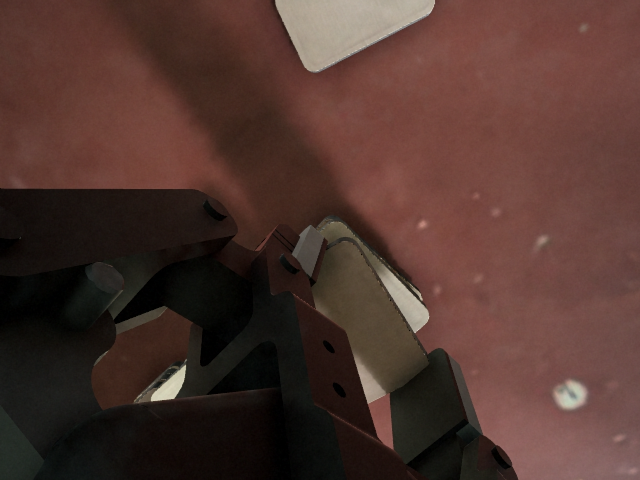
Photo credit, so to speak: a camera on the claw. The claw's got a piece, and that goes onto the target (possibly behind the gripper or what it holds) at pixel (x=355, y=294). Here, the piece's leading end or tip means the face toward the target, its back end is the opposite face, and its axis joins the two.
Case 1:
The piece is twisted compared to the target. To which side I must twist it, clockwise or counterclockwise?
Counterclockwise
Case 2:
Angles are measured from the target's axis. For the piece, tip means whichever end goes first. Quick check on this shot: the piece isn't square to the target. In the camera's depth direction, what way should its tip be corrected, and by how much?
Away from the camera, 3°
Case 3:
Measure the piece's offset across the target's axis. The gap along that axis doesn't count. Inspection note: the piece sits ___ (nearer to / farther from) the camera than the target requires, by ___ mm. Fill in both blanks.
Farther from, 1 mm
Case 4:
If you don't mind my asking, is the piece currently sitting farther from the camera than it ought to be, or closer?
farther
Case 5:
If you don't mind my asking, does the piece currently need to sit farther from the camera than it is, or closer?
closer
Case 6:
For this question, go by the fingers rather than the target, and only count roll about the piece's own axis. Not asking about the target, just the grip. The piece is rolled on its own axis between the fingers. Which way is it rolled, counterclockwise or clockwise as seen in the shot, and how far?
Clockwise, 14°
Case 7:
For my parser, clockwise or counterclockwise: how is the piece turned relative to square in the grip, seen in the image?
clockwise
